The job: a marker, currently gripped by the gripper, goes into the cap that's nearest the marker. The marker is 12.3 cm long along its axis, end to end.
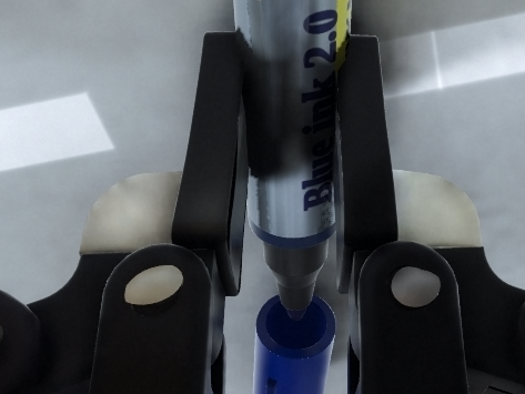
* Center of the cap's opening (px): [296, 322]
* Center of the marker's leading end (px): [296, 318]
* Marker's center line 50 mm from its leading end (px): [294, 136]
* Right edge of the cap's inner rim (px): [327, 325]
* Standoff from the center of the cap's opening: 1 mm
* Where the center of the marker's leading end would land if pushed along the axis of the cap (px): [296, 321]
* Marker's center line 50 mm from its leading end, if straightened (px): [317, 137]
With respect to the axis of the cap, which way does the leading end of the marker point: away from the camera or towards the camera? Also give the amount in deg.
Away, 0.2°
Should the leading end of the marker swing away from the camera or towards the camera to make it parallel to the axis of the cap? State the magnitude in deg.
Towards, 0.2°
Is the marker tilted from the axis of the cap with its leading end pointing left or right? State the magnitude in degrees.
Right, 4.7°
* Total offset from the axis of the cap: 0 mm
